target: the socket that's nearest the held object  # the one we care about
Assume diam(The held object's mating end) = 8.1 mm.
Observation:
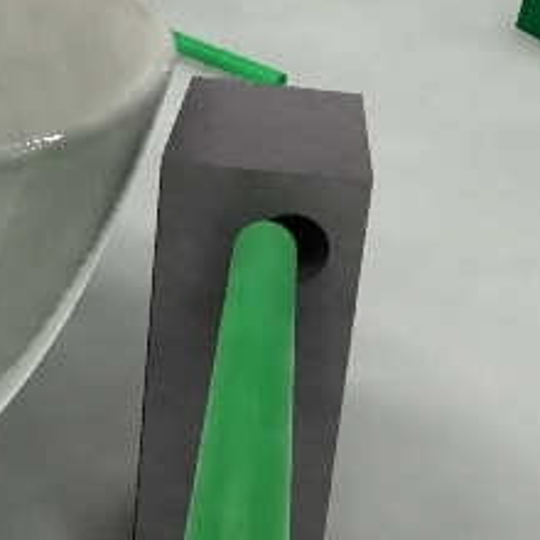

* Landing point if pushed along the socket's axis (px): [265, 248]
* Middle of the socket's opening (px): [290, 249]
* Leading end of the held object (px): [265, 250]
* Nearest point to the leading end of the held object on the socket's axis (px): [290, 251]
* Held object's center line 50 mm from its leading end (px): [242, 500]
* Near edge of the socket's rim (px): [293, 213]
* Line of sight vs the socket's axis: 27°
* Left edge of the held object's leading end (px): [233, 248]
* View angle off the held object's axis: 24°
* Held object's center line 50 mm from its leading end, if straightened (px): [236, 524]
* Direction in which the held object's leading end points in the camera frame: [-0.03, -0.25, 0.97]
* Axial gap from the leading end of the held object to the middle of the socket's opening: 0.5 mm
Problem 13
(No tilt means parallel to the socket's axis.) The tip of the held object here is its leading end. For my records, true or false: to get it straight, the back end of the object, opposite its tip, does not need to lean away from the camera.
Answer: False
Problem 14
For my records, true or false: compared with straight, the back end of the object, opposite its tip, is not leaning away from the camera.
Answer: True
